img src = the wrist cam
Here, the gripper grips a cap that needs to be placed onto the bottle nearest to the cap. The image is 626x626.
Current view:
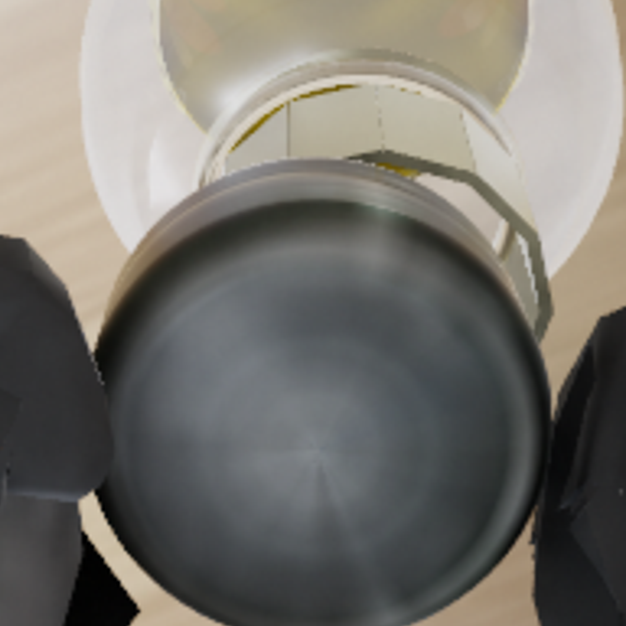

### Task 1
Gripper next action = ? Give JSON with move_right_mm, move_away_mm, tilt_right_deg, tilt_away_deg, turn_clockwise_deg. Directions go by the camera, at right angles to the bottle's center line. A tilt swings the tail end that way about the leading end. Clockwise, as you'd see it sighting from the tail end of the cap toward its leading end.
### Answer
{"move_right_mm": 6.4, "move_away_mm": -1.7, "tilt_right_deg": -1, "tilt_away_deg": 12, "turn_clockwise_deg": 0}
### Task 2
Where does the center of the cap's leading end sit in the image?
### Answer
[313, 361]
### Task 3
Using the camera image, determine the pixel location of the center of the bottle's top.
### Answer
[374, 309]
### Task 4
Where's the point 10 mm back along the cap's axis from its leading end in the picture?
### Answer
[315, 402]
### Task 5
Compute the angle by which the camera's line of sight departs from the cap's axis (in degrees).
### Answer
22
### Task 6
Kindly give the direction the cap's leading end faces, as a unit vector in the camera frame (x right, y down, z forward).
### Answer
[0.01, -0.26, 0.97]
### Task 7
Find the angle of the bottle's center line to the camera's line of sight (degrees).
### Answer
32
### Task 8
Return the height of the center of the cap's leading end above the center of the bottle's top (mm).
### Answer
6.0
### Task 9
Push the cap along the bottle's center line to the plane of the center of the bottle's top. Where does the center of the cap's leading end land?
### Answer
[312, 327]
